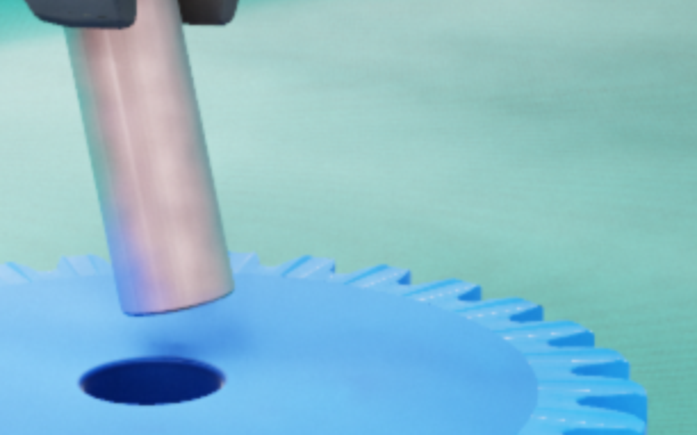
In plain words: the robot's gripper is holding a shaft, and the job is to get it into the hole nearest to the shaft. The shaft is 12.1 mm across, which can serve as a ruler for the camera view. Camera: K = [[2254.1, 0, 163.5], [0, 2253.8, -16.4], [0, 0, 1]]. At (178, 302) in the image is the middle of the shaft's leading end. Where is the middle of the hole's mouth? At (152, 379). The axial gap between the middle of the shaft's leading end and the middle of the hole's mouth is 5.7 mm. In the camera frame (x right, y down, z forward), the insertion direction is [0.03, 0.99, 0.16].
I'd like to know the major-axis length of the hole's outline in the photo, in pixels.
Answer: 138
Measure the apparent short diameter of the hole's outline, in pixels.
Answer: 45
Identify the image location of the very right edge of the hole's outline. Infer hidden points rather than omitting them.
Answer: (221, 377)
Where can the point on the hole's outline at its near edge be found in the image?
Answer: (152, 403)
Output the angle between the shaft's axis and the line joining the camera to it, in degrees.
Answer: 80.6
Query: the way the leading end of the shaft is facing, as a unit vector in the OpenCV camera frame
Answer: [0.20, 0.98, 0.03]
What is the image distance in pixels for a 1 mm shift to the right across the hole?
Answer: 9.9
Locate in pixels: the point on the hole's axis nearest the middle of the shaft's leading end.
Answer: (150, 325)
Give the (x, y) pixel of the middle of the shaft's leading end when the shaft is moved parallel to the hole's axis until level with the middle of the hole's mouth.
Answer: (180, 355)
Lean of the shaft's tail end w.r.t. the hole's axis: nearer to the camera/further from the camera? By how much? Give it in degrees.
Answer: 7.5° further
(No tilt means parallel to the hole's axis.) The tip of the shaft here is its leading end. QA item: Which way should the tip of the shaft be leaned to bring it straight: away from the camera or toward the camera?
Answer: The tip should be leaned 7.5° away from the camera.
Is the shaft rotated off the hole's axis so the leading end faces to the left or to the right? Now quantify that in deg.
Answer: 9.9° right
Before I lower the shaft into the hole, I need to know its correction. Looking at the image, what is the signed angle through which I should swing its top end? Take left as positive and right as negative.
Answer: -9.9°
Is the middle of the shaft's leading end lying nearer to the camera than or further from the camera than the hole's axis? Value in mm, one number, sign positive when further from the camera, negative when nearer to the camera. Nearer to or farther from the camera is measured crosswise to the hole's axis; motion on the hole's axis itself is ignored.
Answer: 7.5
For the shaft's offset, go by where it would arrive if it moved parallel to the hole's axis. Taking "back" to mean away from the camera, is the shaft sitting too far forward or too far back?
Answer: too far back
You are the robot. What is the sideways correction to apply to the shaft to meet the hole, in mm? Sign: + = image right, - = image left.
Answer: -2.9 mm
